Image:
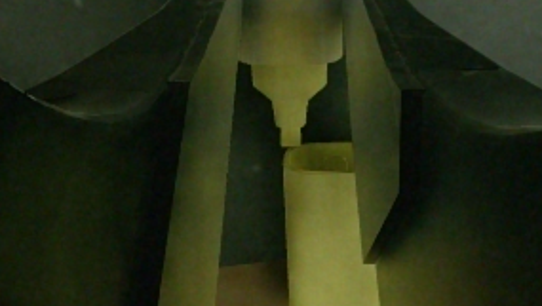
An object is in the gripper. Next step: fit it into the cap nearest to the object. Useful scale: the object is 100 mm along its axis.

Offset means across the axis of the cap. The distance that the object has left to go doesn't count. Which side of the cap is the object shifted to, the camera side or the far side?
The far side, 1.8 mm.
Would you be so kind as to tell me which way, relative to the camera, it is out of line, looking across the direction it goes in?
Away from the camera
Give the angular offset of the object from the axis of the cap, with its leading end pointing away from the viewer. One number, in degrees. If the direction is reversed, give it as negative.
4
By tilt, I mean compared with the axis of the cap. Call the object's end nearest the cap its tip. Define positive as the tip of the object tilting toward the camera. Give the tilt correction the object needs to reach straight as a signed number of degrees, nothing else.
4
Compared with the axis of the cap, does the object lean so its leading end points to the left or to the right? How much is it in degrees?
left, 1°
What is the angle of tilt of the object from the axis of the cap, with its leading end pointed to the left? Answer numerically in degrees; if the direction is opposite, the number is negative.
1
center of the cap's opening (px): (335, 157)
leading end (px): (290, 145)
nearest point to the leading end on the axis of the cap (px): (335, 148)
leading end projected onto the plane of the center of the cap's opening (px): (291, 154)
